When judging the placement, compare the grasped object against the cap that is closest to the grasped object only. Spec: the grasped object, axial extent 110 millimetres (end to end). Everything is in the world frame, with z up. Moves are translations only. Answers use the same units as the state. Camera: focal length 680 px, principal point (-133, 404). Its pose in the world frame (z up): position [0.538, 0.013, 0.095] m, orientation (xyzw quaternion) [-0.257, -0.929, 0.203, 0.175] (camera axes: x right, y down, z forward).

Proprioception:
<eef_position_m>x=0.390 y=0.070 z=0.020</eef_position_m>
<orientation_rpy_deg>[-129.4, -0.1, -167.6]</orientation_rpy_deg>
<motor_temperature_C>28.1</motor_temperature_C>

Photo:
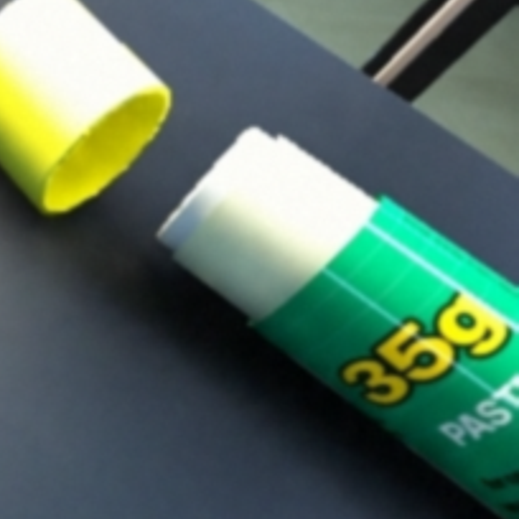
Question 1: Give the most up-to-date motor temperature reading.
28.1 C
